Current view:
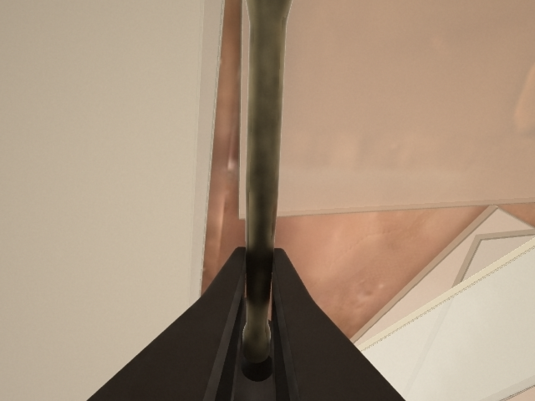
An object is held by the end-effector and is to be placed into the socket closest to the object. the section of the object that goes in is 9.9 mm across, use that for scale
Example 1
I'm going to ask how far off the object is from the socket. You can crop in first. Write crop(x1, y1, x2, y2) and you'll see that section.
crop(160, 240, 320, 400)
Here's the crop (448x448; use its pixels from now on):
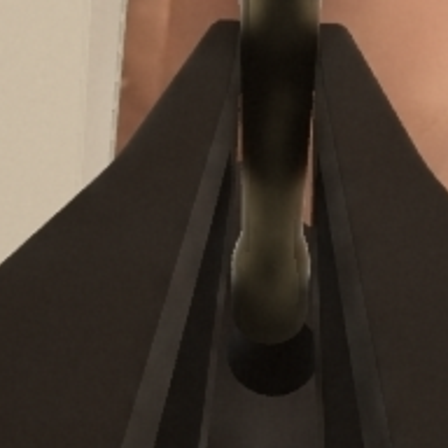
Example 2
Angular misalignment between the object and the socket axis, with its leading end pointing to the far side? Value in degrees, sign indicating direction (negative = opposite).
-7
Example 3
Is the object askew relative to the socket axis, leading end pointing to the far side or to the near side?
near side
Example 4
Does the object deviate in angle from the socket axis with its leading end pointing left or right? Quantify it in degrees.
2 deg right
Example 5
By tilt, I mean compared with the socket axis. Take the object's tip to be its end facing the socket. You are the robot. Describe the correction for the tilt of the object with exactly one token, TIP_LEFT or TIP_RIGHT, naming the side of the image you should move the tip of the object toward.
TIP_LEFT
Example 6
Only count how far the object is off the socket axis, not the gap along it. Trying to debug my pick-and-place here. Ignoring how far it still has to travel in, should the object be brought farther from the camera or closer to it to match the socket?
Closer
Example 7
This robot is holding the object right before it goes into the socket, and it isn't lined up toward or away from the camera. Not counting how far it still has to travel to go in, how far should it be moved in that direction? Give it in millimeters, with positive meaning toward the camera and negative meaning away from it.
+1.6 mm
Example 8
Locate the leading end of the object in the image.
[269, 315]
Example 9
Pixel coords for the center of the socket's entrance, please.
[272, 351]
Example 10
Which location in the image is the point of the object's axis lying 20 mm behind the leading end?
[273, 194]
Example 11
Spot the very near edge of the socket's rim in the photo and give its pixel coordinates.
[269, 396]
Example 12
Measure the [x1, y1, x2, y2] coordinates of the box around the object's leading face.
[231, 286, 306, 347]
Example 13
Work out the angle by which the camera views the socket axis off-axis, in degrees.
34
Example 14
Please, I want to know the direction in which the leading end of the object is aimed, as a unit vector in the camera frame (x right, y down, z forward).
[-0.04, 0.93, 0.37]
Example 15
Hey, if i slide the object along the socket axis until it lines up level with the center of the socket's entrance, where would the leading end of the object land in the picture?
[267, 339]
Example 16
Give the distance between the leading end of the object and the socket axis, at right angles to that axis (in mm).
1.9
